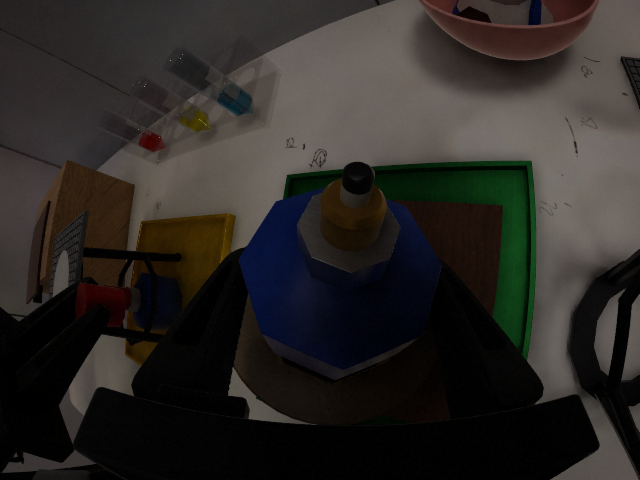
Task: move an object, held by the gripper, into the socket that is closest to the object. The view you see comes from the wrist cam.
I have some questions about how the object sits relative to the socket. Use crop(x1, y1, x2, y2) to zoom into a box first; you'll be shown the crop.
crop(140, 110, 510, 480)
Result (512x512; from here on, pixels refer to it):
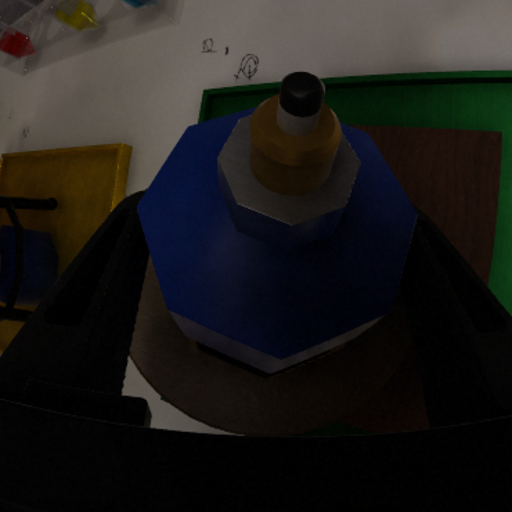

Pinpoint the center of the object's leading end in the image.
[271, 260]

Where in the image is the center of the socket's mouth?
[268, 274]

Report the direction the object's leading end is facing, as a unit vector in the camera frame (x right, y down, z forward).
[-0.02, 0.51, 0.86]

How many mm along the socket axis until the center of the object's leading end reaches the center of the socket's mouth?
Hard to tell when looking along the axis: about 6 to 22 mm. A look from the side would settle it.

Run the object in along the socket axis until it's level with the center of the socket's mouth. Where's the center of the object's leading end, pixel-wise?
[269, 272]

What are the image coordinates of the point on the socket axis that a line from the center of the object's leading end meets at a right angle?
[270, 262]

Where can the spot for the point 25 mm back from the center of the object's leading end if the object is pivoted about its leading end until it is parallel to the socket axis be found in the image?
[276, 233]

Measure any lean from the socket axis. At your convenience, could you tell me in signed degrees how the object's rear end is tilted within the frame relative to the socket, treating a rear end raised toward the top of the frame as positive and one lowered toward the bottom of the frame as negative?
+4°

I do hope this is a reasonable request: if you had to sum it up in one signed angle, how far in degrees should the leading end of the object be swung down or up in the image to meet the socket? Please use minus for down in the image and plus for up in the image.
+4°

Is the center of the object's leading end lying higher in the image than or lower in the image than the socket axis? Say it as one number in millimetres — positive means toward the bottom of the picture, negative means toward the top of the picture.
-1
